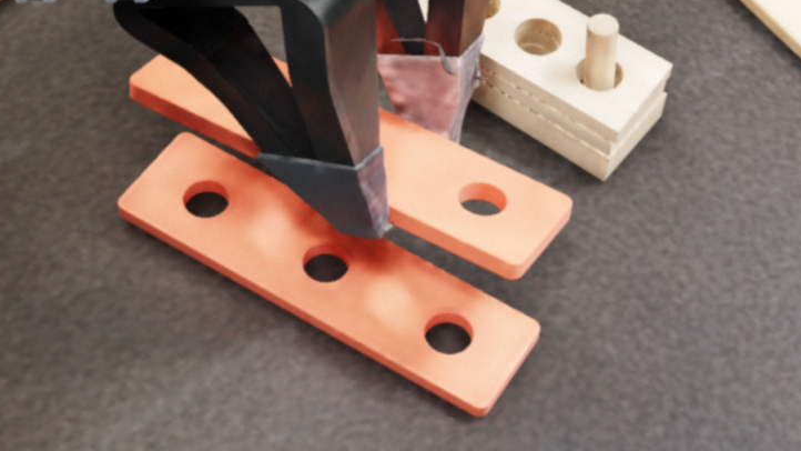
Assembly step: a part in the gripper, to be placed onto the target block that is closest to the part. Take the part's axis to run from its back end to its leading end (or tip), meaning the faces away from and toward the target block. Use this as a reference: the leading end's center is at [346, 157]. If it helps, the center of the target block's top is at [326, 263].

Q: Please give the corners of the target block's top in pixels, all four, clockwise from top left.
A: [182, 127], [545, 323], [484, 413], [112, 204]
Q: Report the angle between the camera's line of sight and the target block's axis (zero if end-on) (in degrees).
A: 33
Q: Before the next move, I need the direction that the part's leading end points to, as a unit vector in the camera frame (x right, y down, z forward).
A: [-0.13, 0.72, 0.69]
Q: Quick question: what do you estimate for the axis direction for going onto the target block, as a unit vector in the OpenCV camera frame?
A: [-0.08, 0.55, 0.83]
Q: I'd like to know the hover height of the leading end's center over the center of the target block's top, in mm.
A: 27
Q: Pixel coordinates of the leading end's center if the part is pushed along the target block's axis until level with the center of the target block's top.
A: [344, 220]
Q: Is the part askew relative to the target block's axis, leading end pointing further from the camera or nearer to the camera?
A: Nearer
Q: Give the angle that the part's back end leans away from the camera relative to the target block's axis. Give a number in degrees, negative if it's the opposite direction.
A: 13
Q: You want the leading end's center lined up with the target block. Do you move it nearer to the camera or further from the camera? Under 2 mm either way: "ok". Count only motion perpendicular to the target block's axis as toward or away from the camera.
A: Nearer
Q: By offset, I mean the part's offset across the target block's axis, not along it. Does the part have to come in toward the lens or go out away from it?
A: in
